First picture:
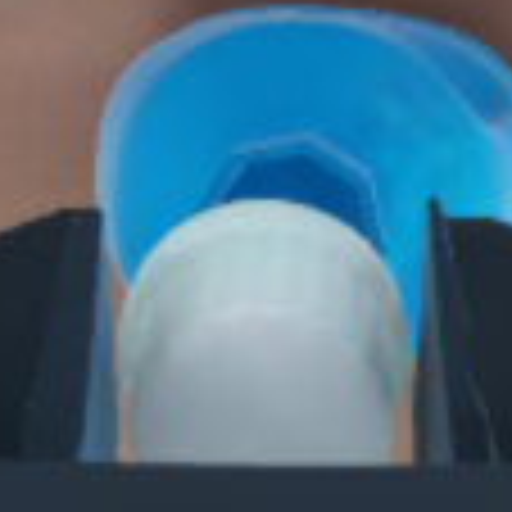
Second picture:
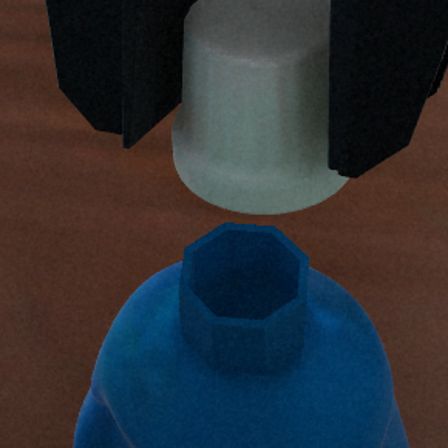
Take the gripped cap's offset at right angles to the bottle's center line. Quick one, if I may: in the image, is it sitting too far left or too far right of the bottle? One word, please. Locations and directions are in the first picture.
left
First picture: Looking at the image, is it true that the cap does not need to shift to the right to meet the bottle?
No
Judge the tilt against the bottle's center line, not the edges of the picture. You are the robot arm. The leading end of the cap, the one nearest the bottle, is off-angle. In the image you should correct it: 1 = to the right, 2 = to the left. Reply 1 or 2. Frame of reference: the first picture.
1
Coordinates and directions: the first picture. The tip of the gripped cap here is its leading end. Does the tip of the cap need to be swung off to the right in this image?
Yes.
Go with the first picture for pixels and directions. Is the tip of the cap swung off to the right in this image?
No.
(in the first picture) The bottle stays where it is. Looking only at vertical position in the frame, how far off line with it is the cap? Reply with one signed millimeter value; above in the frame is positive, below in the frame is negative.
-6.2 mm
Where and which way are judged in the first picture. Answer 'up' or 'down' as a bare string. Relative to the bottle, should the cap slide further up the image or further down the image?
up
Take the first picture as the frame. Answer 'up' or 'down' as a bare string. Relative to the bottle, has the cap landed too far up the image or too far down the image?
down
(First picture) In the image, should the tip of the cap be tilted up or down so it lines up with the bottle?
down
